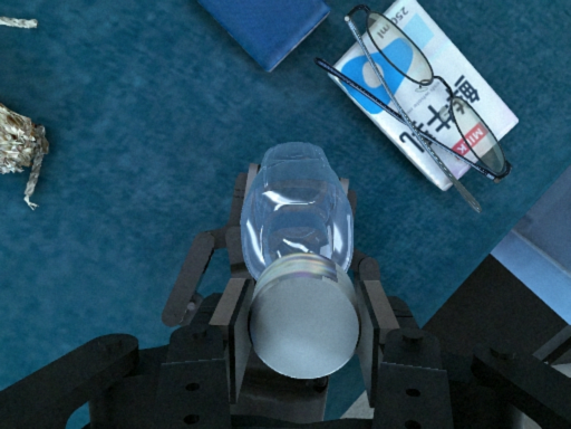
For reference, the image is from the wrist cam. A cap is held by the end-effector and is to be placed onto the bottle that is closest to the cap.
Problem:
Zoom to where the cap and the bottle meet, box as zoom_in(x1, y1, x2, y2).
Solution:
zoom_in(190, 150, 400, 360)
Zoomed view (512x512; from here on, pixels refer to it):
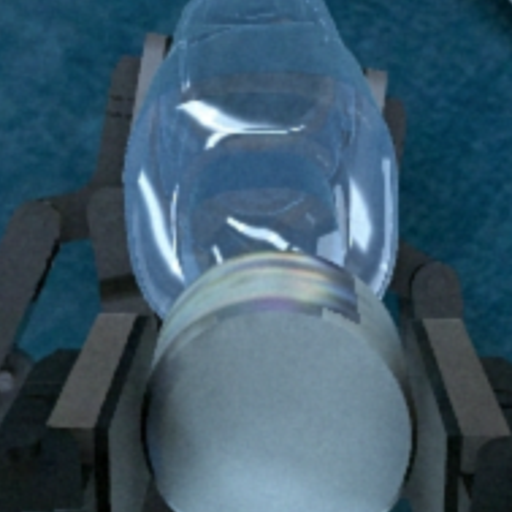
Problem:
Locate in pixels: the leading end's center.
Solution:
(279, 370)
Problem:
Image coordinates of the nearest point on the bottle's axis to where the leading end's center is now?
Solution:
(264, 345)
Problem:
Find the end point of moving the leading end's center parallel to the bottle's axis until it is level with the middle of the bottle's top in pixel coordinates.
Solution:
(275, 290)
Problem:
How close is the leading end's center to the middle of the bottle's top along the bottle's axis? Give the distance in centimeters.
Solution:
2.84 cm
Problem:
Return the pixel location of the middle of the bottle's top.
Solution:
(262, 268)
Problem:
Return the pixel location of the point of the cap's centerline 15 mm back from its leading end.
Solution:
(279, 425)
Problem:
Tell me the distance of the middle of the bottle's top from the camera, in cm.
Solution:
18.7 cm
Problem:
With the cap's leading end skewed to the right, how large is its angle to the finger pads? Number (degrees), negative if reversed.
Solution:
-1
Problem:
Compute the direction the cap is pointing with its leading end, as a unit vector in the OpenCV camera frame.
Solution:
[0.04, -0.27, 0.96]
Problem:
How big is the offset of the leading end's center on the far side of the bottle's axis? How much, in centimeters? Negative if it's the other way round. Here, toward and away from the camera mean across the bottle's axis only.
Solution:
+0.37
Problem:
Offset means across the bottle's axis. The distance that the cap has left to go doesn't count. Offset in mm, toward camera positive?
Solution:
-3.7 mm
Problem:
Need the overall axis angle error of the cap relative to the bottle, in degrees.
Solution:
1°
